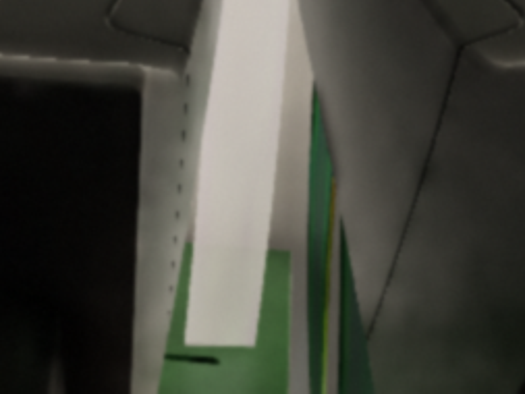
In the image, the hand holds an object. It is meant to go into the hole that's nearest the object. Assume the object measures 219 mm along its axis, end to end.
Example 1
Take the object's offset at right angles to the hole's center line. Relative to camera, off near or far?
Far
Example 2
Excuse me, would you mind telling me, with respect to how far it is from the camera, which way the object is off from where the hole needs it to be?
Too far from the camera
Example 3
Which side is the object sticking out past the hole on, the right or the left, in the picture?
right
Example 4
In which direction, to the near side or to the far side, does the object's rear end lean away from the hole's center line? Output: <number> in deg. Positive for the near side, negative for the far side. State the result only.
2
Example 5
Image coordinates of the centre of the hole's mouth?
(178, 357)
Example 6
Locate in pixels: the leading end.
(219, 345)
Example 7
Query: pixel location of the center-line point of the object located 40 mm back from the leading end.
(254, 72)
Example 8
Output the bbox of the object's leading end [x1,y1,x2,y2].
[184, 342, 254, 348]
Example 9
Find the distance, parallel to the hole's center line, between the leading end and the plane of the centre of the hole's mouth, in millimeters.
0.8 mm
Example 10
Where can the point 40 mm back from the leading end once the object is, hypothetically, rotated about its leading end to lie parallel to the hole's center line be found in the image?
(249, 68)
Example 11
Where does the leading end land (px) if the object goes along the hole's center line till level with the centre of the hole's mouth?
(218, 350)
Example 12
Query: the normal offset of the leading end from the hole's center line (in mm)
5.5 mm
